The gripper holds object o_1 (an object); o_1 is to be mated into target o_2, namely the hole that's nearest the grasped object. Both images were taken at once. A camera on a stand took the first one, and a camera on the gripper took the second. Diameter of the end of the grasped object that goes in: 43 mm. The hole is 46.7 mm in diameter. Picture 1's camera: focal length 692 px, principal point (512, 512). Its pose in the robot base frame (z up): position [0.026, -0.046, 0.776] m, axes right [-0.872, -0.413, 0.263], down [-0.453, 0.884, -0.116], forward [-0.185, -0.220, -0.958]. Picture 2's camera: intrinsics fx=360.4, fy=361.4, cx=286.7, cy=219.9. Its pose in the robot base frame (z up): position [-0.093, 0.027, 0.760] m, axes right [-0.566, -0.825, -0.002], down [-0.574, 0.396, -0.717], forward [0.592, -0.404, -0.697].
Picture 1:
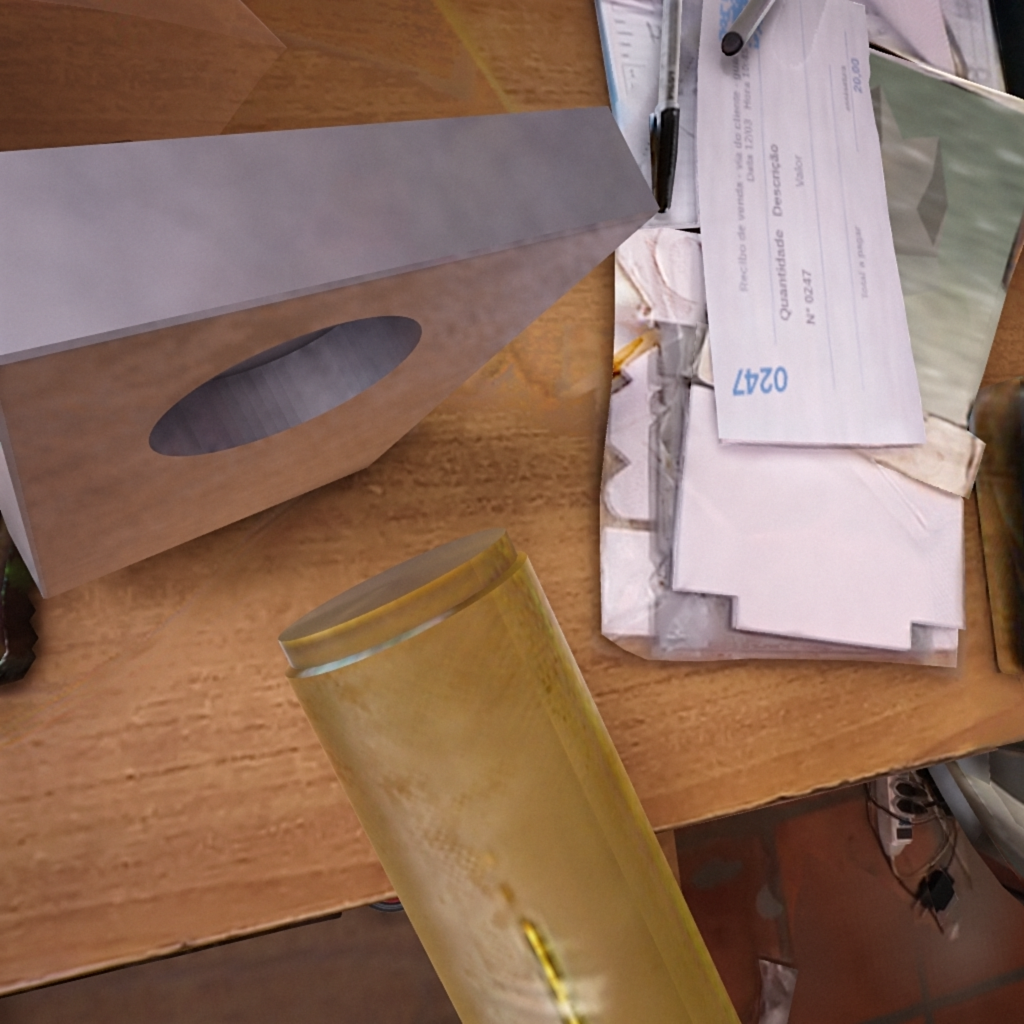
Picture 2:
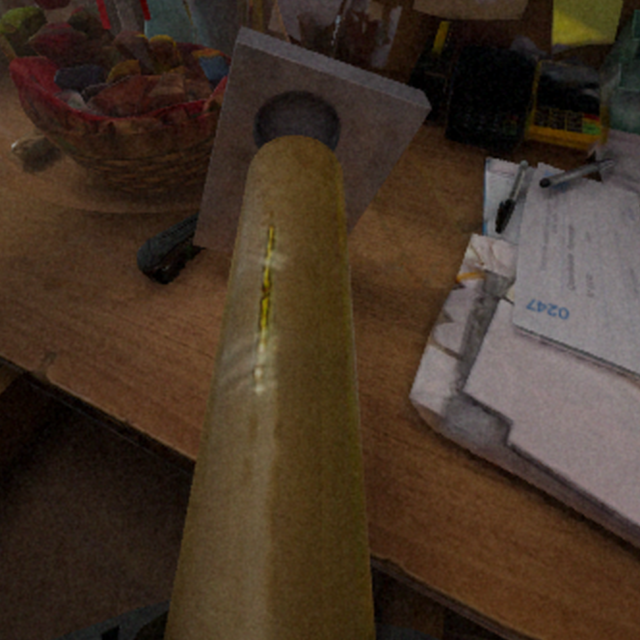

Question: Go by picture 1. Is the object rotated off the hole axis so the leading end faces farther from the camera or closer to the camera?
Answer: Closer
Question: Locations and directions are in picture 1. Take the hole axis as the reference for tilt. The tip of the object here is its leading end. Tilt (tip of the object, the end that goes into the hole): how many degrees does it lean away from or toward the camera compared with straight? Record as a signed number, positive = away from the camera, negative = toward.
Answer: -6°
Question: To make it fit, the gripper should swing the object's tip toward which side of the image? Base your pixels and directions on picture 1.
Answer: Left
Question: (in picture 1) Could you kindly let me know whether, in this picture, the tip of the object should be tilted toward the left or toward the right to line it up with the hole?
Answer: The tip should be tilted toward the left.
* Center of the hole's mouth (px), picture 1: (294, 390)
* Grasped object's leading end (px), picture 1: (394, 580)
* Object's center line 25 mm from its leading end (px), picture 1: (458, 713)
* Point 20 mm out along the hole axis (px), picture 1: (350, 499)
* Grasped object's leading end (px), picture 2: (295, 171)
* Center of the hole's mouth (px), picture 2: (296, 132)
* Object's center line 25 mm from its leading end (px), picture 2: (293, 212)
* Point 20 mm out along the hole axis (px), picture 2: (295, 154)
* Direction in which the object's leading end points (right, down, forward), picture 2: [0.05, -0.76, 0.64]
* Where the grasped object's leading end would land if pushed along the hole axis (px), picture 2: (296, 131)
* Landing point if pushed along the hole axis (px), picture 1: (295, 389)
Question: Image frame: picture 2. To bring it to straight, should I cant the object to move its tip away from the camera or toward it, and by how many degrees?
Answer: Tip away from the camera, 6°
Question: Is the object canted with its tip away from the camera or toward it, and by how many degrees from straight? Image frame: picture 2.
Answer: Tip toward the camera, 6°
